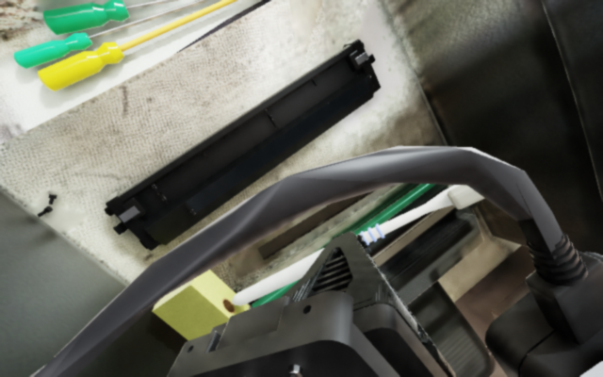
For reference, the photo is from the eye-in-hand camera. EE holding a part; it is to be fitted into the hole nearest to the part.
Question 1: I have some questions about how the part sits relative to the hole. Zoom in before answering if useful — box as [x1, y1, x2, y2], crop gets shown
[200, 240, 300, 340]
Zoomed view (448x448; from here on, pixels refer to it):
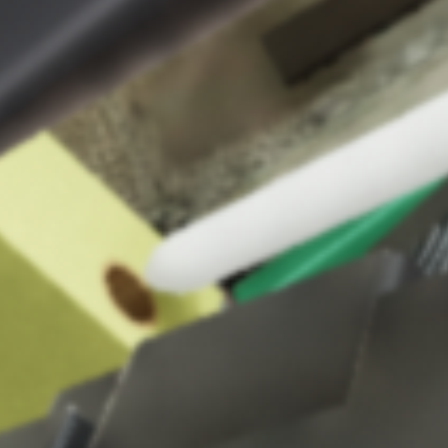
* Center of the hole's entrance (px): (129, 294)
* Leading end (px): (151, 278)
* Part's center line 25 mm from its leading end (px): (268, 221)
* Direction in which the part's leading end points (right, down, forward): [-0.80, 0.49, 0.34]
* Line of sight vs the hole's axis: 47.0°
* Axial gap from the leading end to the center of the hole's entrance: 6.9 mm
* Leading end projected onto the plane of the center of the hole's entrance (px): (122, 296)

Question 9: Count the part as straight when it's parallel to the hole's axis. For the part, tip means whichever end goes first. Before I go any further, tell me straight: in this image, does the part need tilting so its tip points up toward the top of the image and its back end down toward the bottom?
No

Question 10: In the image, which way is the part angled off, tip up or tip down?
Tip up

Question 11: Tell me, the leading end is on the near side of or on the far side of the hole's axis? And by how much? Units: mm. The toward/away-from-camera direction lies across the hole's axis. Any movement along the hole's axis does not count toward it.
1.6 mm to the near side

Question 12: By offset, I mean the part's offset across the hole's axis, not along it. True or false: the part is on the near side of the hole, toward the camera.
True
